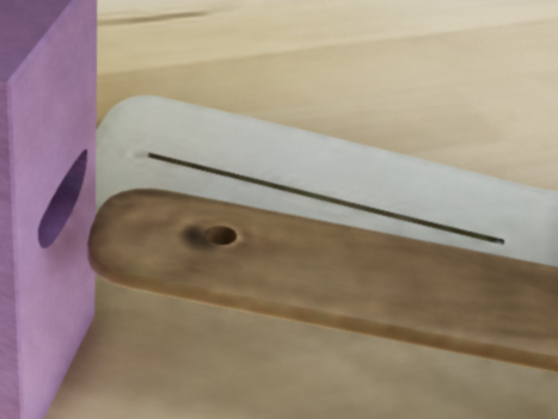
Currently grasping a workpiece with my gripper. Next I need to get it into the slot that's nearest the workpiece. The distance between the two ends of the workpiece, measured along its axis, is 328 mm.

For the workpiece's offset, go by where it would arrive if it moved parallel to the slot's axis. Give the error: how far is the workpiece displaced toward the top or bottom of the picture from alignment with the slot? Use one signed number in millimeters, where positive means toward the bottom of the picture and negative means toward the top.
+4.5 mm
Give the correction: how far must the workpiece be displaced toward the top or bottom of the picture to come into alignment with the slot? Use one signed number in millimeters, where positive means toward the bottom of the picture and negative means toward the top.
-4.5 mm
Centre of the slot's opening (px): [63, 202]
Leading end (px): [96, 232]
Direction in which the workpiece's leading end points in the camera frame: [-0.95, -0.17, 0.27]
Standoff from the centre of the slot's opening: 8.3 mm
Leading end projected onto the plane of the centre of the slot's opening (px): [55, 224]
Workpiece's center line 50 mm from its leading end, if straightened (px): [357, 285]
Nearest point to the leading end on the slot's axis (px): [103, 210]
